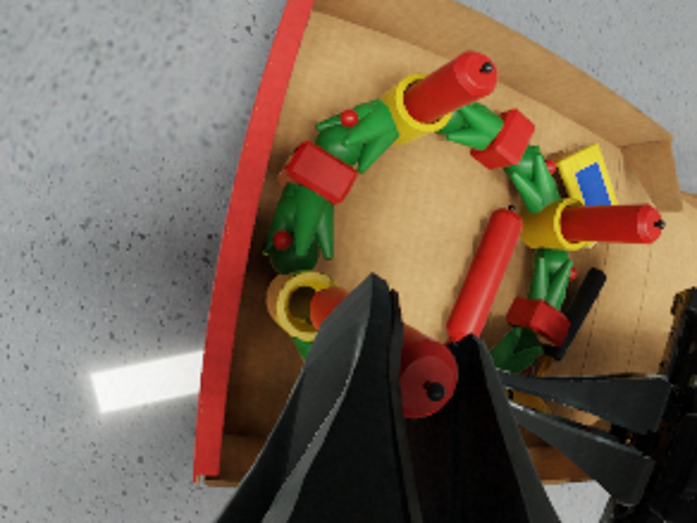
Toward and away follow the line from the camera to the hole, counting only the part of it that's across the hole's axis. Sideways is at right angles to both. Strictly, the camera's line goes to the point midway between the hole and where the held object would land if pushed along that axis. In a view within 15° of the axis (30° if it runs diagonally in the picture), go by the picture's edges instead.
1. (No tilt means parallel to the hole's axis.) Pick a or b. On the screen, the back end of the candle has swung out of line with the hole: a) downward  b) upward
a
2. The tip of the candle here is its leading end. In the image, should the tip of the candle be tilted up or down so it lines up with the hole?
down
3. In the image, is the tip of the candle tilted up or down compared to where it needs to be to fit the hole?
up
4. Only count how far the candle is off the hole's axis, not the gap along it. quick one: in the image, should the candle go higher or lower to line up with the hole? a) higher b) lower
b
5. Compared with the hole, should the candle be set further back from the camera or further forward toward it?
Further forward
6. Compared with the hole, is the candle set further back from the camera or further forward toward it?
Further back
